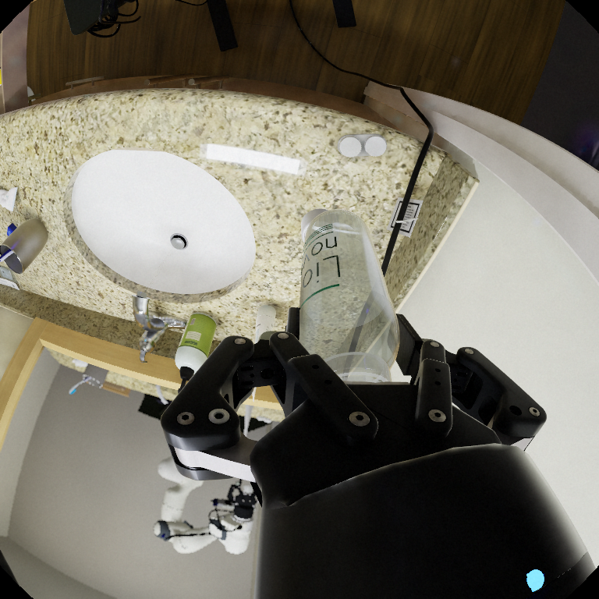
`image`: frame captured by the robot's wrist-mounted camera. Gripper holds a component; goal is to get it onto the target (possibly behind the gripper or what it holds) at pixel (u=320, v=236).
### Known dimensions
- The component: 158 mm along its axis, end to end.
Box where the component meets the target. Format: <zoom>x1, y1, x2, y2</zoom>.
<zoom>230, 170, 400, 340</zoom>
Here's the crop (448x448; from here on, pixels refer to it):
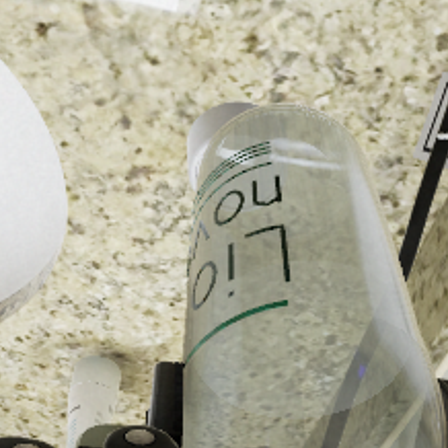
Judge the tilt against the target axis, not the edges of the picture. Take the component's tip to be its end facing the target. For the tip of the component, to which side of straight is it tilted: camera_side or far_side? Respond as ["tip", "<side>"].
["tip", "far_side"]
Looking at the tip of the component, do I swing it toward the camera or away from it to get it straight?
Toward
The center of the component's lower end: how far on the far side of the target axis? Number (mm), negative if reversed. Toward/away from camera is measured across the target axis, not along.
-3.3
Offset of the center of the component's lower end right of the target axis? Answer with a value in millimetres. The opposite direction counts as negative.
+14.9
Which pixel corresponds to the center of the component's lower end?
[282, 174]
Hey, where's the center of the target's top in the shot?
[238, 175]
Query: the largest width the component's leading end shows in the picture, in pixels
164
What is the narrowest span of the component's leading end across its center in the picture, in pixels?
138
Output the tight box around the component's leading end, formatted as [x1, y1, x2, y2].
[200, 100, 364, 240]
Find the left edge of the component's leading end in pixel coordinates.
[200, 179]
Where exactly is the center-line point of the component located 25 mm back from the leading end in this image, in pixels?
[288, 218]
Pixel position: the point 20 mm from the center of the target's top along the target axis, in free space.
[238, 209]
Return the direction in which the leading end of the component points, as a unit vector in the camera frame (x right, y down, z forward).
[0.04, -0.71, 0.71]
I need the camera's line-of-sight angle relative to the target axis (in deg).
33
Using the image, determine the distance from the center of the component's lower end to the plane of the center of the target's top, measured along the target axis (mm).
5.8
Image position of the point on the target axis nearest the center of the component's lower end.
[238, 184]
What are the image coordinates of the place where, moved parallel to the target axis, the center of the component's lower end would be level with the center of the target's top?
[281, 165]
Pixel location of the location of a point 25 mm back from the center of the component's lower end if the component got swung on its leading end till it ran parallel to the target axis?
[287, 220]
